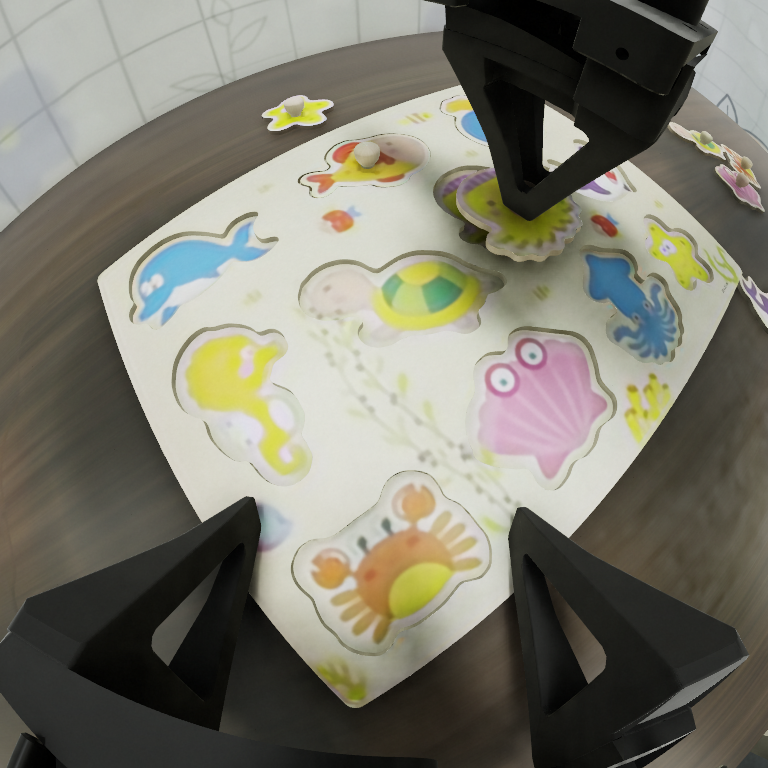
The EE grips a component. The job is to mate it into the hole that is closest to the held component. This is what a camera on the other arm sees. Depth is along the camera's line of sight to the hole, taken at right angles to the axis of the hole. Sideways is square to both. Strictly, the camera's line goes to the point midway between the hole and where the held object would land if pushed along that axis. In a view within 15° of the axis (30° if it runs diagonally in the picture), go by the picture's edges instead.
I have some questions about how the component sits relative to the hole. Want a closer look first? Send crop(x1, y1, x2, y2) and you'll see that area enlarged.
crop(410, 100, 680, 370)
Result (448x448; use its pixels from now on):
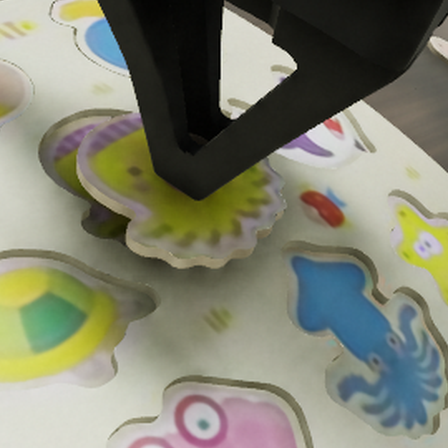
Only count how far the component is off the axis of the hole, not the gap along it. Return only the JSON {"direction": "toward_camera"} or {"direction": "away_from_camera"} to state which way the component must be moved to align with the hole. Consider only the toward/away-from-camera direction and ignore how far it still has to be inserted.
{"direction": "away_from_camera"}
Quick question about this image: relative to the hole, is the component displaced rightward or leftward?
It's displaced rightward.
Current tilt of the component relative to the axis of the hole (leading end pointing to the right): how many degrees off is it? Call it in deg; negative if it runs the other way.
4
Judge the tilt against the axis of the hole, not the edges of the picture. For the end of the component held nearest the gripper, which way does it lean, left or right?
left
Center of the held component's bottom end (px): (183, 186)
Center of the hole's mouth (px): (142, 172)
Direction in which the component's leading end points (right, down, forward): [0.08, 0.37, 0.92]
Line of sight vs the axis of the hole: 50 degrees
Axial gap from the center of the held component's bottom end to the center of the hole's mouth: 8 mm
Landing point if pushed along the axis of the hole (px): (176, 206)
